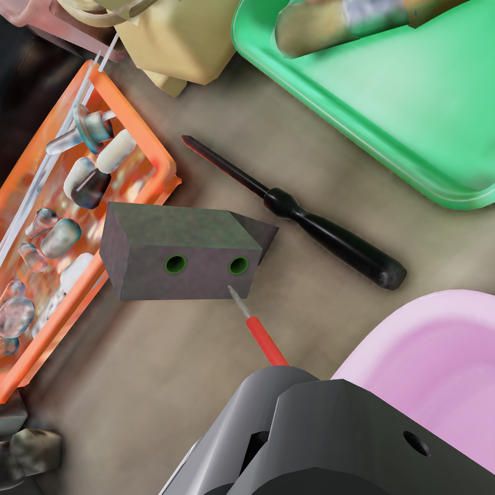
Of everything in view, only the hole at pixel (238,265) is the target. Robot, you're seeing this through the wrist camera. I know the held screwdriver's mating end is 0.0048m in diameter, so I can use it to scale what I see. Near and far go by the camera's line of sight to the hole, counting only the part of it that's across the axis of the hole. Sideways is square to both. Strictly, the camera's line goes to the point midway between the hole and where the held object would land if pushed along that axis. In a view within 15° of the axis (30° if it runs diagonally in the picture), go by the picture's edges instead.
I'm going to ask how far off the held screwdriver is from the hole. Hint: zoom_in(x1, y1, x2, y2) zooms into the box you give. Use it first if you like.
zoom_in(160, 230, 290, 360)
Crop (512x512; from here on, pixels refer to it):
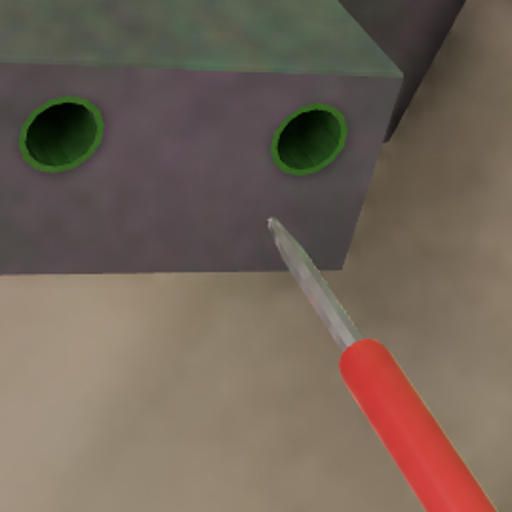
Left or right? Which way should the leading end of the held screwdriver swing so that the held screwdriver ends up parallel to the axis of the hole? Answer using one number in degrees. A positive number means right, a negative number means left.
-2
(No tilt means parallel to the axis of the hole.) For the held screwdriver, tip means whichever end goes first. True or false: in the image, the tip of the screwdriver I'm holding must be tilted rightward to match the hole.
False
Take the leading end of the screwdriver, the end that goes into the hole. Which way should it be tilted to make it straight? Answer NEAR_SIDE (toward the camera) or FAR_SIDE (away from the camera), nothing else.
NEAR_SIDE
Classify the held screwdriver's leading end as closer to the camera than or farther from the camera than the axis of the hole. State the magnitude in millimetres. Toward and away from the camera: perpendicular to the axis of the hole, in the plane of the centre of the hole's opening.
9 mm closer
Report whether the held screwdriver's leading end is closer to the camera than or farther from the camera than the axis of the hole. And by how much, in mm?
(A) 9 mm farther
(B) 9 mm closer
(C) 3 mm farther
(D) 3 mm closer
B
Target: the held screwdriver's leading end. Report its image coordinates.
(271, 221)
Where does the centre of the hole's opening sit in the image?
(309, 139)
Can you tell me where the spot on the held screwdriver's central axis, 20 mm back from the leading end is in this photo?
(353, 345)
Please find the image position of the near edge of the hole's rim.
(293, 117)
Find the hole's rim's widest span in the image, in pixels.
70
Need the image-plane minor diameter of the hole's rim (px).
52
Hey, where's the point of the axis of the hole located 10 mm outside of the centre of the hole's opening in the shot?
(349, 190)
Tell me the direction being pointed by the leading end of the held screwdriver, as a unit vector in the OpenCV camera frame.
[-0.38, -0.49, 0.78]
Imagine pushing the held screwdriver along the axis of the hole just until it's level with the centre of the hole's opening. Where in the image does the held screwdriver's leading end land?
(206, 130)
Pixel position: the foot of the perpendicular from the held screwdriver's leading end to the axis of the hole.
(379, 228)
